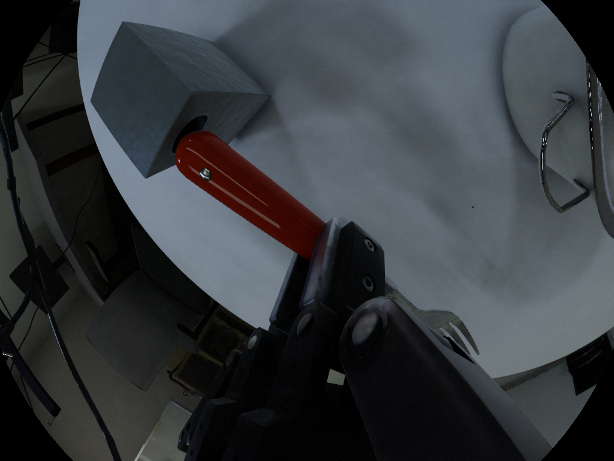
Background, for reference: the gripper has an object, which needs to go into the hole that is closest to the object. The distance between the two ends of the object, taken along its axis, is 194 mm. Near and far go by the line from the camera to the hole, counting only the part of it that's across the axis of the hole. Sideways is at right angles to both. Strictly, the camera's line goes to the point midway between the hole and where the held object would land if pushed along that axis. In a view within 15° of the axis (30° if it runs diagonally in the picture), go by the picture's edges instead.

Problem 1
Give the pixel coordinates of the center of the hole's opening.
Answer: (189, 134)

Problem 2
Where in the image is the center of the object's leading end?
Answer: (181, 142)

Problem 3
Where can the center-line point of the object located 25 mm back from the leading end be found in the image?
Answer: (234, 181)

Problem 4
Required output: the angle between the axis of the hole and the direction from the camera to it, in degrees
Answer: 67

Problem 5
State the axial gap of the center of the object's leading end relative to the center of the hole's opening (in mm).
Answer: 3.1

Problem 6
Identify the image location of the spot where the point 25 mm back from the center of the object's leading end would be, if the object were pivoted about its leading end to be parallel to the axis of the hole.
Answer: (225, 191)

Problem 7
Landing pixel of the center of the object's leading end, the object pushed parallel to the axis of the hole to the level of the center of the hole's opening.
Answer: (176, 137)

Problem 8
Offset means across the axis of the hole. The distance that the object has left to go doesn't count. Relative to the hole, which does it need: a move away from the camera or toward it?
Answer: away

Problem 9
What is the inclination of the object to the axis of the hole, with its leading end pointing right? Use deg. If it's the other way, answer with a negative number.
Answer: -11

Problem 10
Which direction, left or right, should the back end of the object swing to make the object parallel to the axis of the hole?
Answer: left
